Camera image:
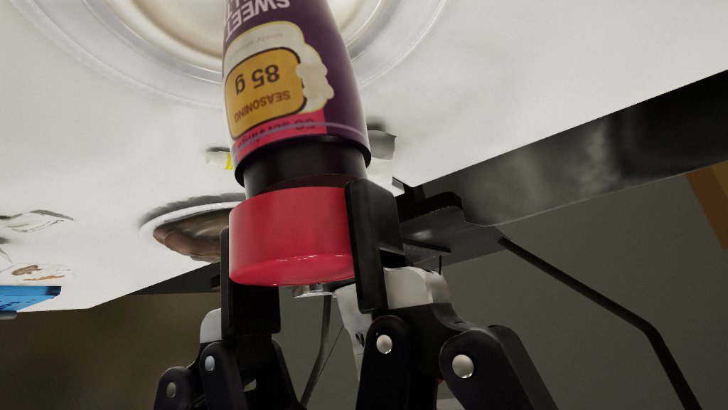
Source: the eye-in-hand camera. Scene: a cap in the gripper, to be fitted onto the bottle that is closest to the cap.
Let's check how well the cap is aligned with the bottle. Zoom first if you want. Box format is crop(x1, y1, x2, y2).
crop(160, 90, 440, 370)
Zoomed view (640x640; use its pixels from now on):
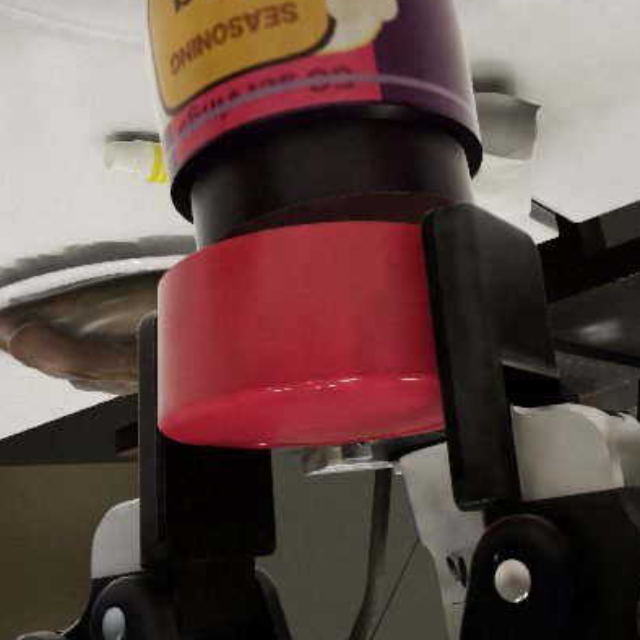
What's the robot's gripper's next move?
Tilt the cap's back end 5 degrees right, pivoting on its leading end. Shift the cap 2.2 mm right. Then push it straight on.
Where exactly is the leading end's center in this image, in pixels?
(334, 284)
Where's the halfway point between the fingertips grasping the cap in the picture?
(330, 261)
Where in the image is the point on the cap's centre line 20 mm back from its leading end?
(344, 418)
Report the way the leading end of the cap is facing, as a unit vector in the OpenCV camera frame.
[-0.12, -0.94, 0.32]
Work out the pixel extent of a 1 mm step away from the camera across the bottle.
2.2
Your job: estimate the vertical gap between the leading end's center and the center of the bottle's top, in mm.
4.7 mm
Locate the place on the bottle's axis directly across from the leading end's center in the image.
(349, 281)
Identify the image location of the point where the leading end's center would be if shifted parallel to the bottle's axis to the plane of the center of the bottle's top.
(329, 255)
